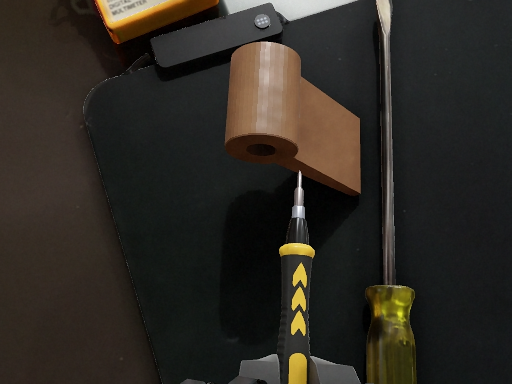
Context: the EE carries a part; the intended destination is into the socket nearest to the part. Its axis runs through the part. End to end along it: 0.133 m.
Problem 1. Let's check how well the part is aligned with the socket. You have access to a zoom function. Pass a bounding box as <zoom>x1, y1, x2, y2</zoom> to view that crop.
<zoom>200, 80, 400, 280</zoom>
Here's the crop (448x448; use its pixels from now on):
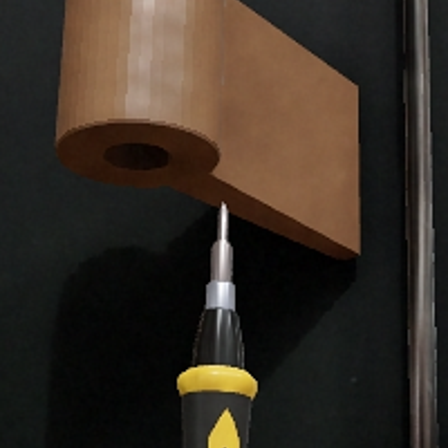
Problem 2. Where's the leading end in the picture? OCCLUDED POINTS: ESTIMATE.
(223, 202)
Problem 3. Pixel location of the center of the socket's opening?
(137, 156)
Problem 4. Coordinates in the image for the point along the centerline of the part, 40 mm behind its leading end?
(216, 407)
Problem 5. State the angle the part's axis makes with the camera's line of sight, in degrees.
70°
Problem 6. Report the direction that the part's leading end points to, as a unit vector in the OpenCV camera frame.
[0.06, -0.95, 0.31]
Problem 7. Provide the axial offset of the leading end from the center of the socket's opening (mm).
10 mm
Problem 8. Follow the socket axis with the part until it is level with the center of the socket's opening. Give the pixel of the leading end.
(225, 155)
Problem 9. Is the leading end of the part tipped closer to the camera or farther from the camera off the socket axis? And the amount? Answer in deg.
closer, 1°
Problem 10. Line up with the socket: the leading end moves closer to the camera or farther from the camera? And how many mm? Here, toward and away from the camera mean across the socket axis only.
farther, 2 mm
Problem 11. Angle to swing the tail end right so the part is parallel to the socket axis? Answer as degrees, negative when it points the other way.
0
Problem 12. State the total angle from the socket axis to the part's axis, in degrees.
1°
